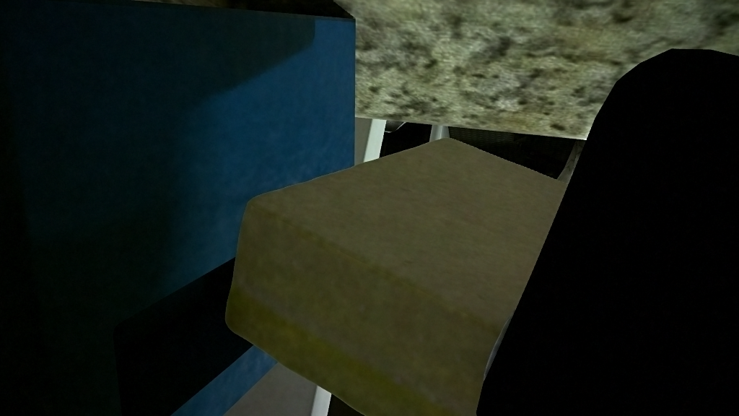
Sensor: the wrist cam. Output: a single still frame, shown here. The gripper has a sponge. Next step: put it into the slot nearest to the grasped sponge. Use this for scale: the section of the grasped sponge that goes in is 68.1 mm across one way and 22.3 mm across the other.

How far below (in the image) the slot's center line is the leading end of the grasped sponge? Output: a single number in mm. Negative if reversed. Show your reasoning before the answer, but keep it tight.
Leading end at (352, 210), slot at (235, 309)
Gap along the axis ≈ 28.2 mm
Pushed straight in, it lands at (223, 195)
Its miss has a component of 111.0 px up in the image
Scale that way ≈ 4.81 px/mm
Offset = 111.0 / 4.81 = 23.1 mm
Final answer: -23.1
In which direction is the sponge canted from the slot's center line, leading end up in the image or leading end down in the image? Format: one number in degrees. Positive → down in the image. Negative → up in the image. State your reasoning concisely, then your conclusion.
Leading end at (352, 210)
30 mm back along its center line: (498, 283)
If it were straight, that would be at (516, 230)
The difference has a component of 55.5 px down in the image
At about 5.95 px/mm, that's 55.5 / 5.95 = 9.3 mm
Its back end leans asin(9.3 / 30) = 18° that way, so its leading end points up in the image
Final answer: -18
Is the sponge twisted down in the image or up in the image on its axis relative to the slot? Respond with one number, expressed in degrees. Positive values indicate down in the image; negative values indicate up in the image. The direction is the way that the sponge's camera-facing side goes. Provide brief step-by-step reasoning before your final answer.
Across its leading end, its midline runs from (339, 260) to (366, 157)
Matched to the slot, that would run from (338, 261) to (367, 156)
So it's rolled about 1° down in the image
Final answer: 1
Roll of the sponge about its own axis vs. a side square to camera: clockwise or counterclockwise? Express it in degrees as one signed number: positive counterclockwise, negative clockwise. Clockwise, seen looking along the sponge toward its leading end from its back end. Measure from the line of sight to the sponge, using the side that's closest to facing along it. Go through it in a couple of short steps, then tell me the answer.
Across its leading end, its midline runs from (339, 260) to (366, 157)
Square to the camera, that would run from (326, 263) to (378, 158)
So it's rolled about 26° counterclockwise
Final answer: 26
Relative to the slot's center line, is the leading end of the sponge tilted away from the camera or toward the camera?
Away
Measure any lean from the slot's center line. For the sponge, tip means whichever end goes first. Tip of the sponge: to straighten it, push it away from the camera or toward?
Toward
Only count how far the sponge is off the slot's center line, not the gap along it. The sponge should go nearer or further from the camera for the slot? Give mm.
Further, 12.5 mm.
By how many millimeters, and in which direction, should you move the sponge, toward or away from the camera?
12.5 mm away from the camera
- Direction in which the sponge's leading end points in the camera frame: [-0.83, -0.40, 0.40]
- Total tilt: 18°
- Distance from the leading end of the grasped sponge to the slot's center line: 26.3 mm
